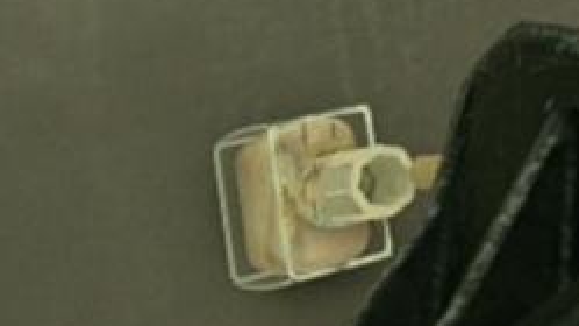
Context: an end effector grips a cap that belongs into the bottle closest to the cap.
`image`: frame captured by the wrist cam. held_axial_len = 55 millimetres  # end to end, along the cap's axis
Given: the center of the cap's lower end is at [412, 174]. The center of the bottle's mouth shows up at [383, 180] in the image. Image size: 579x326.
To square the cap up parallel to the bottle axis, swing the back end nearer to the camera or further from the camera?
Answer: nearer
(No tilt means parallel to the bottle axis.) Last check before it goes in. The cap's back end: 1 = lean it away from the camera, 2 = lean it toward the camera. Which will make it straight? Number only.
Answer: 2
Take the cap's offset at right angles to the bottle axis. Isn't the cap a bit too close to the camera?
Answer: Yes
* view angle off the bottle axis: 19 degrees
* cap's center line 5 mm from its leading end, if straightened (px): [425, 172]
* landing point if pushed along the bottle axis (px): [371, 183]
